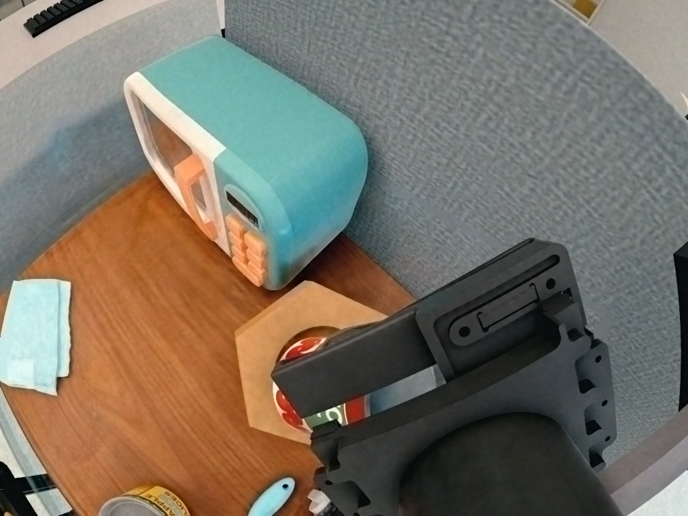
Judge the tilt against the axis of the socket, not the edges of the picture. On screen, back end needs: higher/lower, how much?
Lower, 10.7°

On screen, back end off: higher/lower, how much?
Higher, 10.7°

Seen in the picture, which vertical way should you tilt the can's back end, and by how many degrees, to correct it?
Down, 10.7°

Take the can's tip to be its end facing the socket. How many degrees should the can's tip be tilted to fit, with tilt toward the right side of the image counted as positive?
20.7°

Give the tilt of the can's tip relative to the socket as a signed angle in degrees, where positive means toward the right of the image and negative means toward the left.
-20.7°

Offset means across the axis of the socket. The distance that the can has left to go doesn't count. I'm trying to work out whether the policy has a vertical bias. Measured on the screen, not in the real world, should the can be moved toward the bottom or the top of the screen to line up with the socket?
Top

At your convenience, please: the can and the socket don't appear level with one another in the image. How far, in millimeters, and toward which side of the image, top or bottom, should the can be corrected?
Toward the top, 3.8 mm

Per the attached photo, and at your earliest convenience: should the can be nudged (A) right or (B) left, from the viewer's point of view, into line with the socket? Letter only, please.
A
